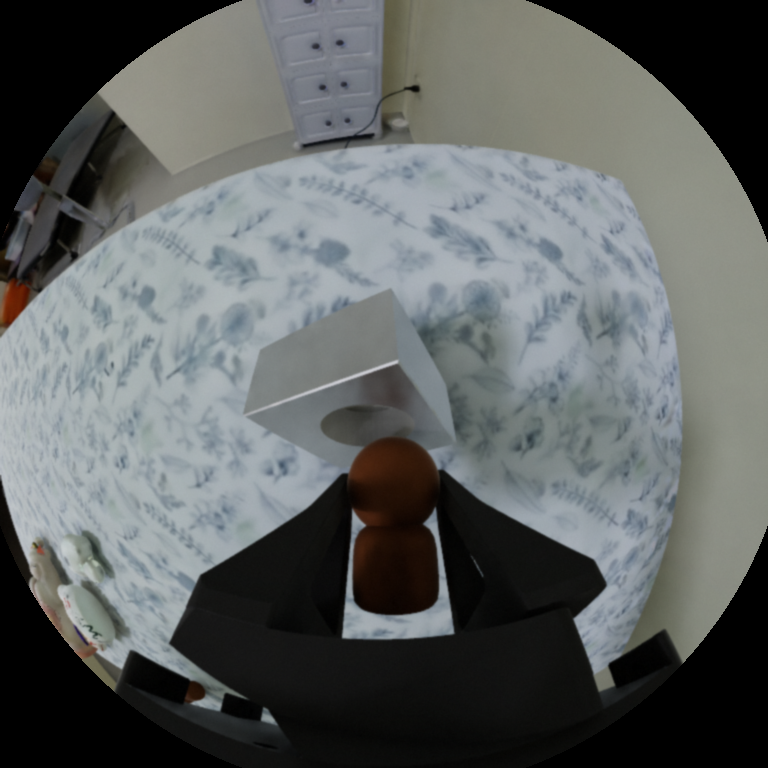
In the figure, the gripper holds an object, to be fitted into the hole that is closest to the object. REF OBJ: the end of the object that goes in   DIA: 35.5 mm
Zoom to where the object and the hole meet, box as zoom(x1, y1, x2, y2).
zoom(240, 390, 550, 700)
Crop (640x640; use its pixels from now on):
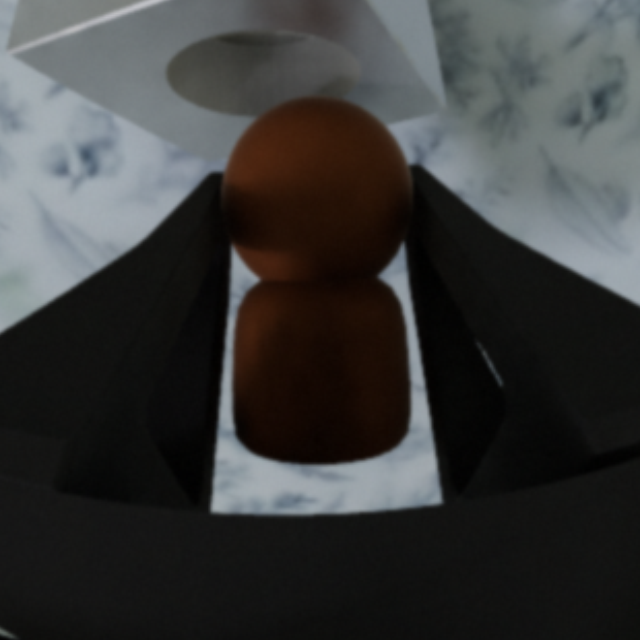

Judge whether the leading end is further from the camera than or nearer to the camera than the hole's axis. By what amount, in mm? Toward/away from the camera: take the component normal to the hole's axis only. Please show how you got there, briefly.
Leading end at (314, 98), hole at (263, 79)
Gap along the axis ≈ 1.3 mm
Pushed straight in, it lands at (314, 93)
Its miss has a component of 15.2 px further from the camera
Scale that way ≈ 2.22 px/mm
Offset = 15.2 / 2.22 = 6.8 mm
So: Further, 6.8 mm

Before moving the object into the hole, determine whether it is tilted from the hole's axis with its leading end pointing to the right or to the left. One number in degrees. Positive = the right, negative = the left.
1

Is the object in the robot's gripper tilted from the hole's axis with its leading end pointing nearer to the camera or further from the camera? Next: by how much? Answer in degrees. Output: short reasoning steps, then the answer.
If it were straight, the object would be seen about 66° from end-on
It's seen about 74° from end-on
Its rear end leans 74 - 66 = 8° further from the camera, so its leading end points nearer to the camera
So: Nearer, 8 deg
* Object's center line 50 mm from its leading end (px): (321, 357)
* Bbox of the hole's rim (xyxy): [166, 30, 360, 116]
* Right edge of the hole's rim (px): (360, 75)
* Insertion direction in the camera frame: [-0.04, -0.82, 0.57]
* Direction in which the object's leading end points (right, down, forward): [-0.02, -0.89, 0.46]
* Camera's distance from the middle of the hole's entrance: 10.9 cm
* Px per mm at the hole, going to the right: 5.3
